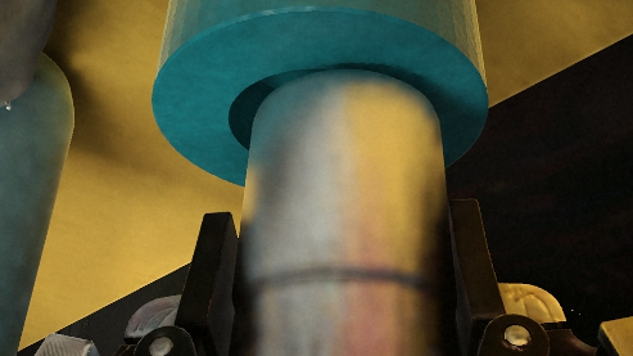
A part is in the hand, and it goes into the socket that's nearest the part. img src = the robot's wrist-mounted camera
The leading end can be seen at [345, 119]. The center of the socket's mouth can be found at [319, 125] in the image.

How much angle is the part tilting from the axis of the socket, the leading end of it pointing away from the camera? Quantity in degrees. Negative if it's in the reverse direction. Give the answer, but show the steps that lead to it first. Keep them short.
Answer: Leading end at [345, 119]
50 mm back along its center line: [343, 284]
If it were straight, that would be at [346, 284]
The difference has a component of 0.6 px towards the camera
At about 1.33 px/mm, that's 0.6 / 1.33 = 0.5 mm
Its back end leans asin(0.5 / 50) = 1° that way, so its leading end points away from the camera
Answer: 1

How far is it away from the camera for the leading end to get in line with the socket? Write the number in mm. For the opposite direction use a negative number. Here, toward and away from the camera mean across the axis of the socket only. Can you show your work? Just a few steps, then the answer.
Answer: Leading end at [345, 119], socket at [319, 125]
Gap along the axis ≈ 2.3 mm
Pushed straight in, it lands at [345, 112]
Its miss has a component of 13.6 px towards the camera
Scale that way ≈ 1.89 px/mm
Offset = 13.6 / 1.89 = 7.2 mm
Answer: 7.2

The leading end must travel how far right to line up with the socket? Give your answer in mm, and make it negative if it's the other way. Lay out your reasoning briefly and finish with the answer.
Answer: Leading end at [345, 119], socket at [319, 125]
Gap along the axis ≈ 2.3 mm
Pushed straight in, it lands at [345, 112]
Its miss has a component of 26.5 px right
Scale that way ≈ 3.37 px/mm
Offset = 26.5 / 3.37 = 7.9 mm
Answer: -7.9

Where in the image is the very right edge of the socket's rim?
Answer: [409, 126]

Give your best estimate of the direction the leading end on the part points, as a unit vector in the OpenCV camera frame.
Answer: [0.04, -0.87, 0.50]

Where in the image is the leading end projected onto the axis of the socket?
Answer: [318, 132]

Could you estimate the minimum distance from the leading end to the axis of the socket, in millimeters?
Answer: 10.7
